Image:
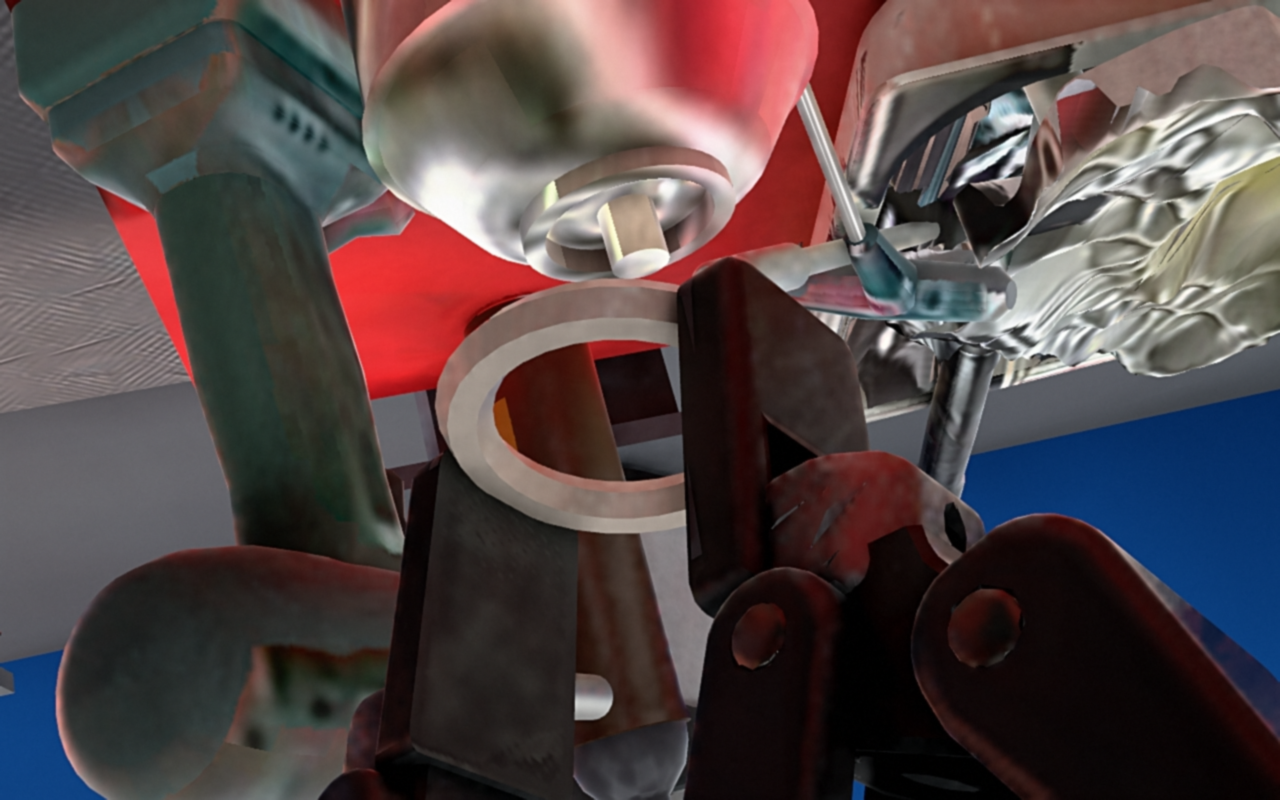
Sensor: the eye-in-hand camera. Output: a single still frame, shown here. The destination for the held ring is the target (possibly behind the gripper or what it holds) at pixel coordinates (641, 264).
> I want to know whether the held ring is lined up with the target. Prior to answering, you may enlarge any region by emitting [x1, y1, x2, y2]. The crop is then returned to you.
[350, 100, 910, 660]
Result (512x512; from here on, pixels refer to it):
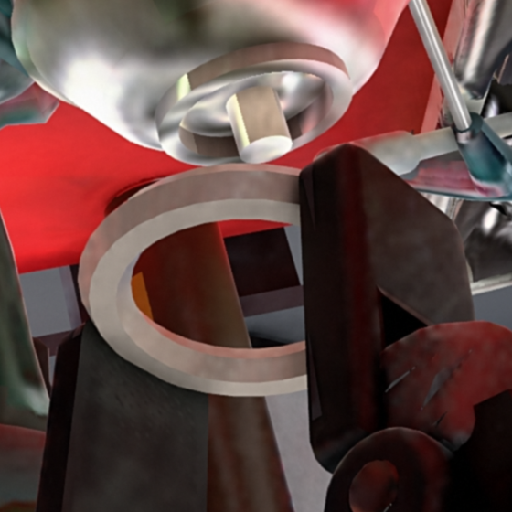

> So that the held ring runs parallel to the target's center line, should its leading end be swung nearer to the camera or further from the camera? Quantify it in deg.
nearer, 21.4°

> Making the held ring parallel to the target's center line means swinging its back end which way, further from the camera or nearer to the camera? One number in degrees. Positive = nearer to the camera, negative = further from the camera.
-21.4

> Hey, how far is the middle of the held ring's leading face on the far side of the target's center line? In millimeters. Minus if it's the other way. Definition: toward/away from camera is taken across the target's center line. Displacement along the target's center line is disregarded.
-18.7

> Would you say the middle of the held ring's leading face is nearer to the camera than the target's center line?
yes

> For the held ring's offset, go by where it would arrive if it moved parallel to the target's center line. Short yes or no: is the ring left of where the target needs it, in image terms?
Yes

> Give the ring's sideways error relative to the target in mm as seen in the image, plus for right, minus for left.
-7.0 mm

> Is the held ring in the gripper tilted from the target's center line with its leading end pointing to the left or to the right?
right
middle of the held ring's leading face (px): (247, 273)
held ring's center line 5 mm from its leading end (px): (247, 304)
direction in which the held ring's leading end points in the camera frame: [0.00, -0.76, 0.64]
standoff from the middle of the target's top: 24.8 mm
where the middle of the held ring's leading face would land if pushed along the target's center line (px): (201, 103)
